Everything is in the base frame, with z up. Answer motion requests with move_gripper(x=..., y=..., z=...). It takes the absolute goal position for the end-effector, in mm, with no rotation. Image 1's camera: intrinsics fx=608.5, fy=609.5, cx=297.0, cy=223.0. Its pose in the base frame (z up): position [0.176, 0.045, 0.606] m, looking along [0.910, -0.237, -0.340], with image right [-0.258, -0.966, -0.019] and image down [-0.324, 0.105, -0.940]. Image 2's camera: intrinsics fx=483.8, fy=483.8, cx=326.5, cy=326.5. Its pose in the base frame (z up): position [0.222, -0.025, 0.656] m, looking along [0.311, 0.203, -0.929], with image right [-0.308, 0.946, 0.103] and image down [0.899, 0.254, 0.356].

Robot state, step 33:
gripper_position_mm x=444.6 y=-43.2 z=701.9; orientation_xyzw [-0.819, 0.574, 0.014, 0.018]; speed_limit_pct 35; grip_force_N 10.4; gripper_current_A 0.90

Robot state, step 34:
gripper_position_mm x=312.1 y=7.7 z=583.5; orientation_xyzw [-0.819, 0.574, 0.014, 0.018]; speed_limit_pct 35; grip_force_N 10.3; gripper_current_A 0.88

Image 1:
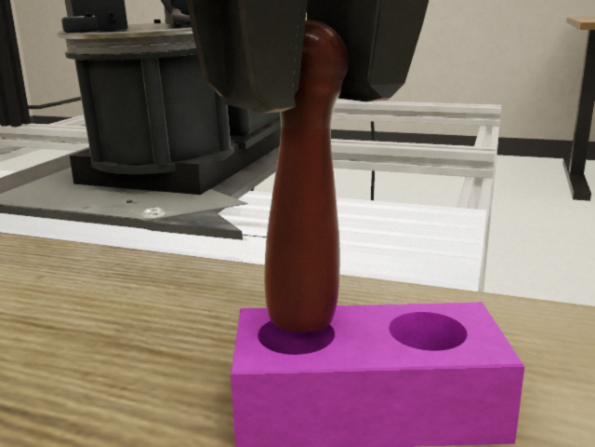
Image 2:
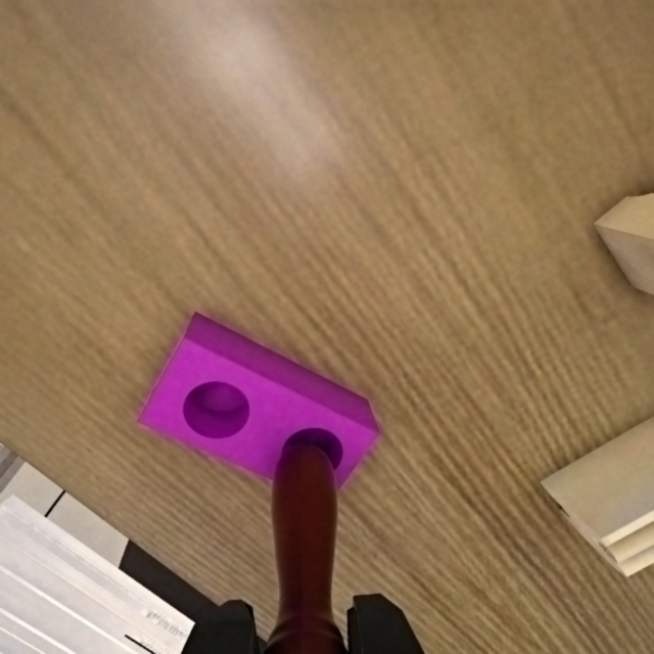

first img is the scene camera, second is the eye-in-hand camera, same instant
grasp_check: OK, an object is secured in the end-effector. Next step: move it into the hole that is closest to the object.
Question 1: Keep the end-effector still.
move_gripper(x=312.1, y=7.7, z=583.5)
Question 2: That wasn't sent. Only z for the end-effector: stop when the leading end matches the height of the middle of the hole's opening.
move_gripper(x=312.1, y=7.7, z=580.9)
